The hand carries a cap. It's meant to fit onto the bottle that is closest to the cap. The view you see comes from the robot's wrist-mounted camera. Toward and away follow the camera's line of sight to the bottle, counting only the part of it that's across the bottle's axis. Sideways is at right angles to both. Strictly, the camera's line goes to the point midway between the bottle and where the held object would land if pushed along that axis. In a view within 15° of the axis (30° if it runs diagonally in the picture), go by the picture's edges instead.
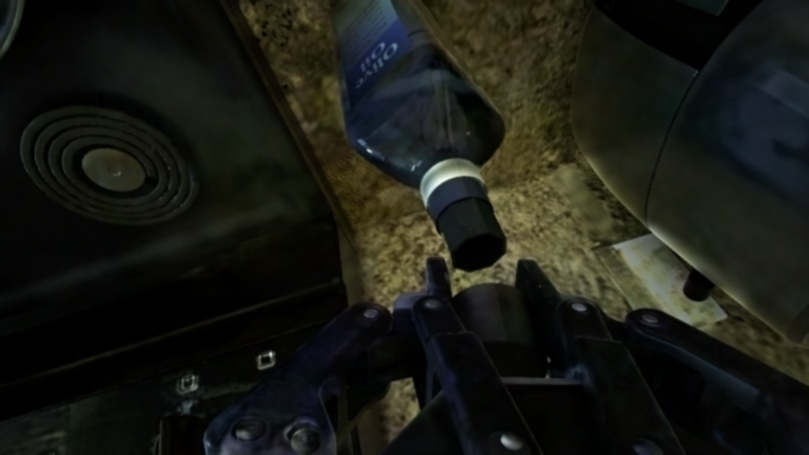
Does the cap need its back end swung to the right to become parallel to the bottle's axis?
Yes

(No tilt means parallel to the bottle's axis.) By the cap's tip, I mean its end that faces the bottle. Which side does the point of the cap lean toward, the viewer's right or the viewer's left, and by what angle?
The viewer's right, 8.0°

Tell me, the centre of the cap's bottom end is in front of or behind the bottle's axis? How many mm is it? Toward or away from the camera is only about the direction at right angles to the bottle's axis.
7 mm in front

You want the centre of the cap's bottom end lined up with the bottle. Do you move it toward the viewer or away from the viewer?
Away

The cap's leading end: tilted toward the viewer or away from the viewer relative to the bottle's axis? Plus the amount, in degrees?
14.1 deg away

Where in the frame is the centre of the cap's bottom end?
[487, 314]

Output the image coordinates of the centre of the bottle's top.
[478, 253]

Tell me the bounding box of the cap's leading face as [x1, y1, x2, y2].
[444, 282, 531, 342]

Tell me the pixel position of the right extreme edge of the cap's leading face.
[531, 303]

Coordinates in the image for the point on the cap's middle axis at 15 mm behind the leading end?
[493, 347]

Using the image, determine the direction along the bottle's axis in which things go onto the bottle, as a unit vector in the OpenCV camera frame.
[-0.19, -0.70, 0.69]

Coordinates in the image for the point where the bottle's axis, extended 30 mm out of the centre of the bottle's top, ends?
[503, 310]

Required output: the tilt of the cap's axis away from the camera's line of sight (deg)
47.8

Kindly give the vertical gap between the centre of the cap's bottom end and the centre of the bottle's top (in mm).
33

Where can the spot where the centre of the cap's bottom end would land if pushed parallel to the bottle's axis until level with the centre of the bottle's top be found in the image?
[462, 248]
